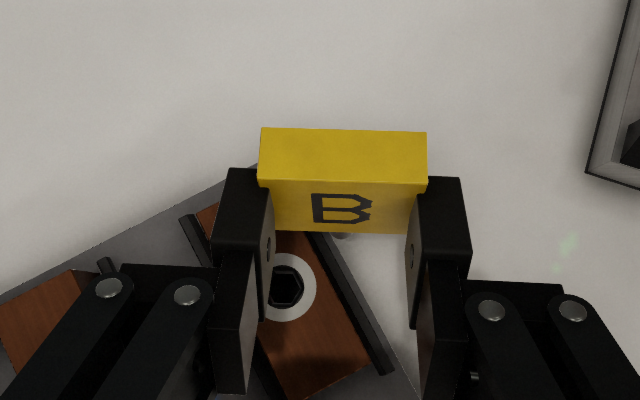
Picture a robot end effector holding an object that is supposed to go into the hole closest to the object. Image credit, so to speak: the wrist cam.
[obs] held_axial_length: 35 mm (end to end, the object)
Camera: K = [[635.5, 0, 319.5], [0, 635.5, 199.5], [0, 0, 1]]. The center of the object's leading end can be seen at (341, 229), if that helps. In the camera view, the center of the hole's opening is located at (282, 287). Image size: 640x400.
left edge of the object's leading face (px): (328, 229)
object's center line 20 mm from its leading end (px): (341, 191)
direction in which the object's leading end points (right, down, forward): [0.02, 0.37, 0.93]
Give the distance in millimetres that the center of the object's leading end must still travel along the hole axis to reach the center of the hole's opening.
Unclear when looking along the axis: probably 0 to 5 mm. A side view would help.
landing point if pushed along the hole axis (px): (340, 231)
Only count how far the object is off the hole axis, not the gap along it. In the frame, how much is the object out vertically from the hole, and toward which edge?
11.7 mm, toward the top edge
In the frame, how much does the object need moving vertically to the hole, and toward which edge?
11.7 mm, toward the bottom edge
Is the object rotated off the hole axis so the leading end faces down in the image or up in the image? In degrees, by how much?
13° down
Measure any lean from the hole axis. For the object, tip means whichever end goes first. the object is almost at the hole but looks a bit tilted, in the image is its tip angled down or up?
its tip is angled down.
